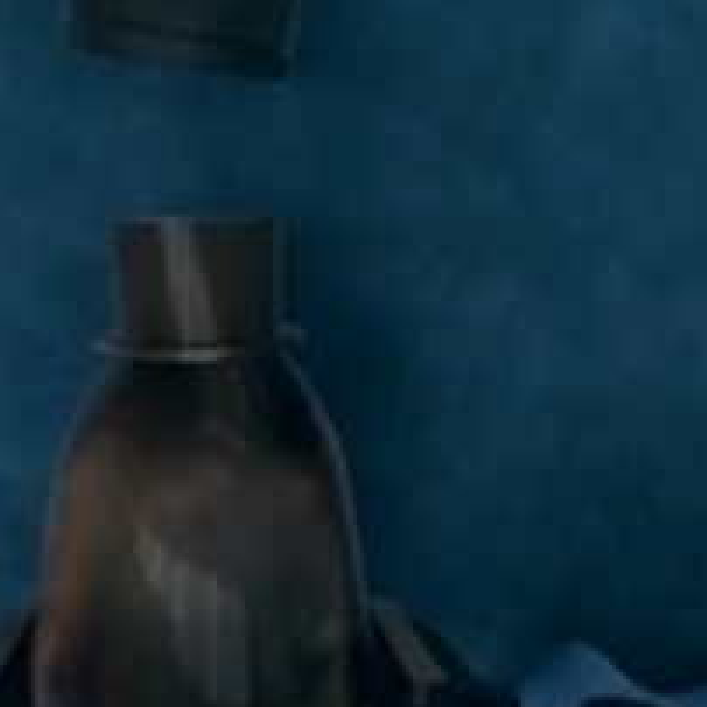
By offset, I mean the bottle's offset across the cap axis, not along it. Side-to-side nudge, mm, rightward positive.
-5 mm
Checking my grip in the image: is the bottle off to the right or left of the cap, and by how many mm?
Right, 5 mm
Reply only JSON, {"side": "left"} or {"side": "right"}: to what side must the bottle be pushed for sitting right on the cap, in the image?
{"side": "left"}
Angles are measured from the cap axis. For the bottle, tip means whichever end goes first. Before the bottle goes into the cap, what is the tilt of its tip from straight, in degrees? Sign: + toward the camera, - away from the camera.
-9°
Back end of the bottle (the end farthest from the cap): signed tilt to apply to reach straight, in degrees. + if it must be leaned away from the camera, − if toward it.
9°
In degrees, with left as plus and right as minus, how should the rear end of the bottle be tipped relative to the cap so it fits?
+8°
